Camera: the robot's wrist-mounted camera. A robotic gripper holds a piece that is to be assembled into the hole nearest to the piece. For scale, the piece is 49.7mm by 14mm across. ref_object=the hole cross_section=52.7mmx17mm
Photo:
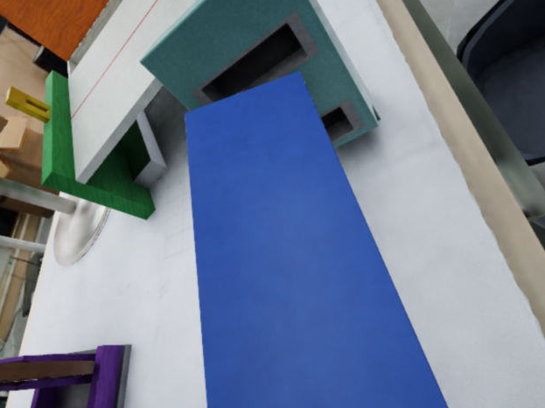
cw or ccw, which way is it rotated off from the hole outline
cw
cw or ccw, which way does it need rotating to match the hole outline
ccw
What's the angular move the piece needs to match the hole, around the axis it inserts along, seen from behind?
21 degrees counterclockwise
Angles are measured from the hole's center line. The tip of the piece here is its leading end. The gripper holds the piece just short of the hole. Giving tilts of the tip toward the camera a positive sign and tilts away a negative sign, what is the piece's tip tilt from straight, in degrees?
+5°
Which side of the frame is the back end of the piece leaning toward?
Right
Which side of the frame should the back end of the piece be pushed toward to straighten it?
Left
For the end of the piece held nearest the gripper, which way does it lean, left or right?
right
